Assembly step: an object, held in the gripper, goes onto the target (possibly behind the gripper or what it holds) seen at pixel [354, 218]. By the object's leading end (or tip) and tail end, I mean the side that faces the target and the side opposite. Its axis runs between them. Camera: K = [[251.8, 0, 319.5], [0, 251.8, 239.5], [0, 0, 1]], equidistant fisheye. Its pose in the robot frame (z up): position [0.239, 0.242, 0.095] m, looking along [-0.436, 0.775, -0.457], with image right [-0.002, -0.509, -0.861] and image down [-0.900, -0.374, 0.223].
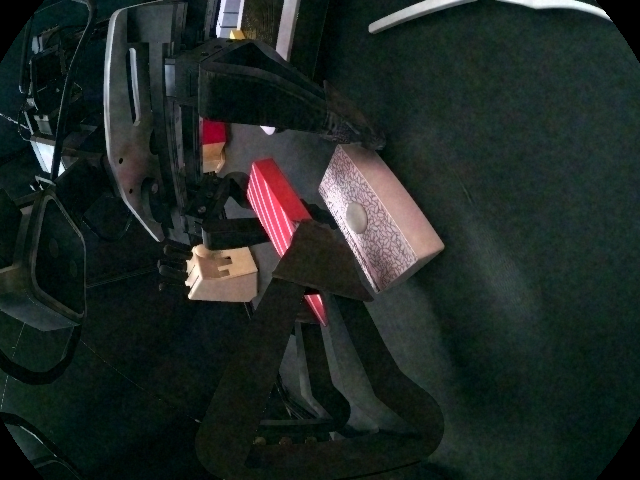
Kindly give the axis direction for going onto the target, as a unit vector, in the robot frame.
[0.00, 0.00, -1.00]
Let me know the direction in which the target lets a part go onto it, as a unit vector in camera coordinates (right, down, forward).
[0.86, -0.22, 0.46]
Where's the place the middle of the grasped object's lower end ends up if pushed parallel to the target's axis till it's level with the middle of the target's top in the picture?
(352, 222)
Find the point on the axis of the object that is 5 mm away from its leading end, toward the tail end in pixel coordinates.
(294, 237)
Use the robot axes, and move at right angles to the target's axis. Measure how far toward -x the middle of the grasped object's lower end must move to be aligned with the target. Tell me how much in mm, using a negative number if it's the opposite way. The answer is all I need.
-2.7
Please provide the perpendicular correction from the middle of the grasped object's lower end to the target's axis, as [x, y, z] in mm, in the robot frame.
[2.7, -1.4, 0.0]
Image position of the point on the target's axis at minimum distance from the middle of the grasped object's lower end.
(305, 229)
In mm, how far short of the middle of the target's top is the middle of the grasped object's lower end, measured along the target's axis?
26.4 mm
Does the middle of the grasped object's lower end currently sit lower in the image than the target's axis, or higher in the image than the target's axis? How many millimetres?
lower, 1.8 mm
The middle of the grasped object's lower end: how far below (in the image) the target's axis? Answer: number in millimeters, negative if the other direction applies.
+1.8
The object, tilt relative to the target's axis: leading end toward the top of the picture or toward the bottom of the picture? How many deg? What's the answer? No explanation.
up, 6°
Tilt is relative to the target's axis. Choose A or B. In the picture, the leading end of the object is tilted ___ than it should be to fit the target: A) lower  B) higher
B
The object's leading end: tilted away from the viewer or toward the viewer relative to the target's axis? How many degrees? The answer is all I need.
away, 6°
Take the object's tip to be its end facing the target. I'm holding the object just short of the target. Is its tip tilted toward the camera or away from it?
Away from the camera.
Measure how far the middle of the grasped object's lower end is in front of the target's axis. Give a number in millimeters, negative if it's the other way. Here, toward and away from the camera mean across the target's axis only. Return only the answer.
-2.4
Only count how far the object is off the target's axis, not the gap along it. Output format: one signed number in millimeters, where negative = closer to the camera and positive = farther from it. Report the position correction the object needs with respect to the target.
-2.4
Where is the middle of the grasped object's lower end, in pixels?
(304, 234)
